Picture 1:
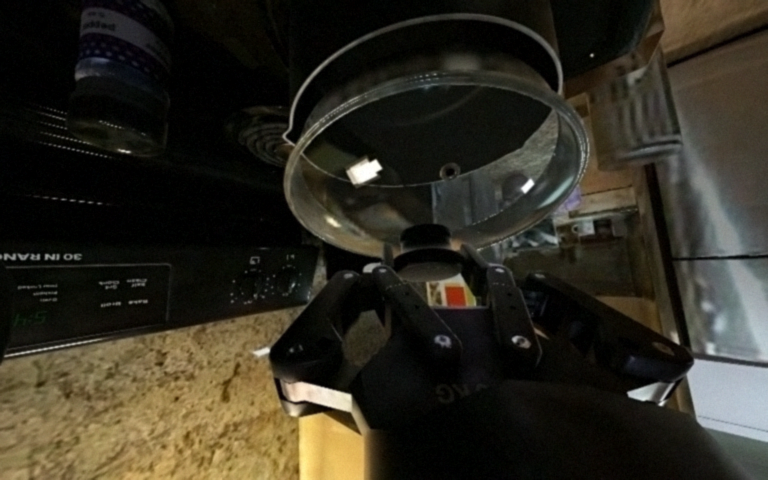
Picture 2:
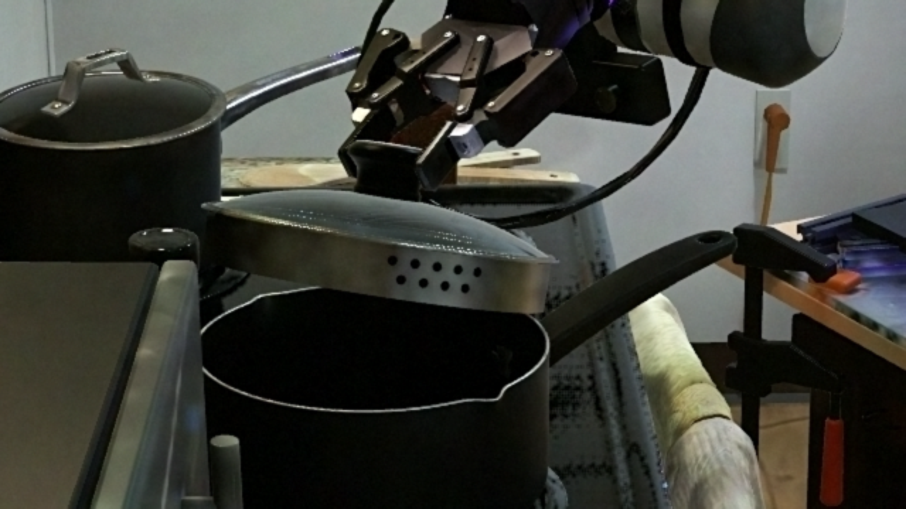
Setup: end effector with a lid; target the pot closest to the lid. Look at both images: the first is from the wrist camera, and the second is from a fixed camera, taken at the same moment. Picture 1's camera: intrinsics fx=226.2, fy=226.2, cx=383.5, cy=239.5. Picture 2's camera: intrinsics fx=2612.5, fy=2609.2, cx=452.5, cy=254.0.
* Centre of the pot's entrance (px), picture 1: (415, 143)
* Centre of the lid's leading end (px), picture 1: (420, 183)
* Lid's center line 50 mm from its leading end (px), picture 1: (424, 235)
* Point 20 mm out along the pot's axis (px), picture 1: (417, 165)
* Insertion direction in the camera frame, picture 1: [-0.06, -0.99, 0.12]
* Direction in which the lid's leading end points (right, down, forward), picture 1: [0.00, -0.90, 0.43]
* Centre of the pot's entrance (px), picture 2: (372, 344)
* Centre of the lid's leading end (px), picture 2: (372, 284)
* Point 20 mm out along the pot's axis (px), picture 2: (371, 311)
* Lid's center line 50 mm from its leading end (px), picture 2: (386, 197)
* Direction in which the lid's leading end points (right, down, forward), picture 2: [-0.16, 0.99, 0.04]
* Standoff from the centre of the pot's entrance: 36.5 mm
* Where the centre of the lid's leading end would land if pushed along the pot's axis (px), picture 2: (373, 344)
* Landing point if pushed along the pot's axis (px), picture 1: (416, 143)
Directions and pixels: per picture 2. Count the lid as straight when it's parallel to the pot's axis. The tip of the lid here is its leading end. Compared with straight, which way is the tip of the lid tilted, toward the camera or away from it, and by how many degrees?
Toward the camera, 17°
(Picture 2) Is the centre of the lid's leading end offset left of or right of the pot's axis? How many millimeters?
Right, 0.9 mm
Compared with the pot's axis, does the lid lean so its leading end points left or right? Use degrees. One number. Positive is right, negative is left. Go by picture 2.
-10
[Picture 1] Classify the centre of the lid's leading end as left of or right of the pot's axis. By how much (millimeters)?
Right, 1.0 mm
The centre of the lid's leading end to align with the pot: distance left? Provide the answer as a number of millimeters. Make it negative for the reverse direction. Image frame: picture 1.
1.0
